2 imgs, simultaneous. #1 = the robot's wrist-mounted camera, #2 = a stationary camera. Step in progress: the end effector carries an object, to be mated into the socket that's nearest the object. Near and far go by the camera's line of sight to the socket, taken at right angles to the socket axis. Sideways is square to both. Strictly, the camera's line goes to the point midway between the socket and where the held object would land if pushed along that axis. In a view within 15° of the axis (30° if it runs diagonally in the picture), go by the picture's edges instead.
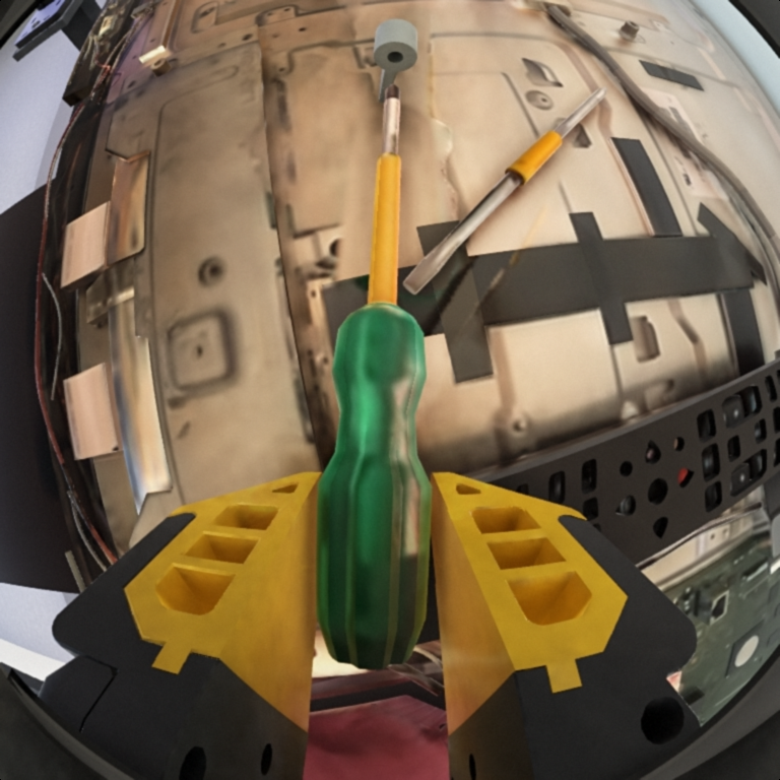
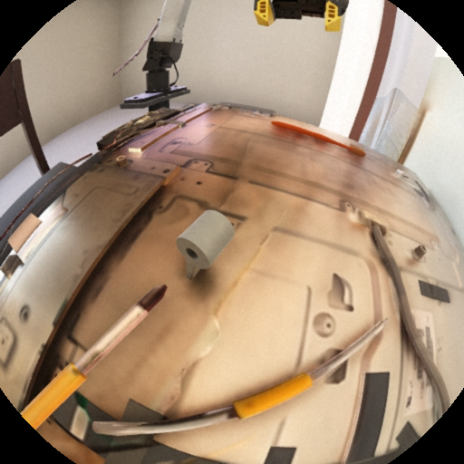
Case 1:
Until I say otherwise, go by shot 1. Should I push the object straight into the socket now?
No. Swing the object's back end 10° further from the camera, pivoting on its leading end. Move the object 0.25 cm nearer to the camera. Then slide it straight in.
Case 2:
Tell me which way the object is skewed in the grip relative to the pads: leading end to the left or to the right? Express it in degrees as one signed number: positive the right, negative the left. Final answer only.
2
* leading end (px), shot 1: (393, 85)
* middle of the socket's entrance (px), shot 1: (395, 57)
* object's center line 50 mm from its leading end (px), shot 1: (388, 164)
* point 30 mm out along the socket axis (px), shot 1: (393, 101)
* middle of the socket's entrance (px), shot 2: (192, 254)
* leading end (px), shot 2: (165, 286)
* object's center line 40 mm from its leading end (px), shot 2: (93, 356)
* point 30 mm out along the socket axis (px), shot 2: (143, 307)
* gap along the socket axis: 1.74 cm
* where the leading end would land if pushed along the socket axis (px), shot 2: (191, 256)
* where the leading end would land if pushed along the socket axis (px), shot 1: (394, 61)
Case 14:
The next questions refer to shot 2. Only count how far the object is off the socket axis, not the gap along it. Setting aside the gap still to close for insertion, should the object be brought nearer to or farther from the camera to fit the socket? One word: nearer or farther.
nearer
